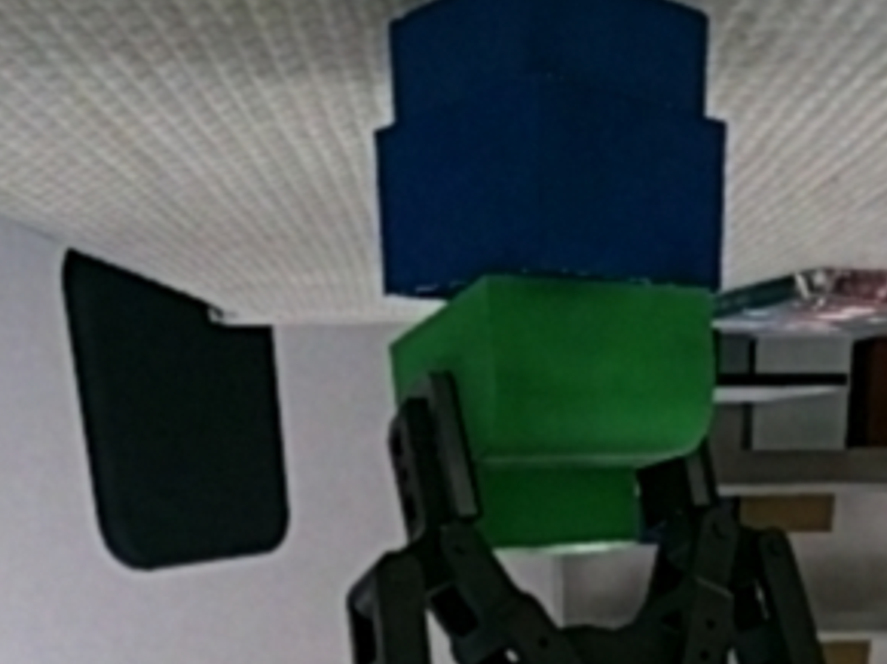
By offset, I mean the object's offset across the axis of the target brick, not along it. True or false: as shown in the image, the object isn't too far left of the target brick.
False

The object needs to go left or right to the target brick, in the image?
Right

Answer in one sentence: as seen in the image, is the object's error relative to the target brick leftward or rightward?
Its error is leftward.

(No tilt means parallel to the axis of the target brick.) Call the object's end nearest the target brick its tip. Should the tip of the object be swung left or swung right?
It should be swung right.

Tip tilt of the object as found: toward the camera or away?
As found, the tip is tilted 8.0° away from the camera.
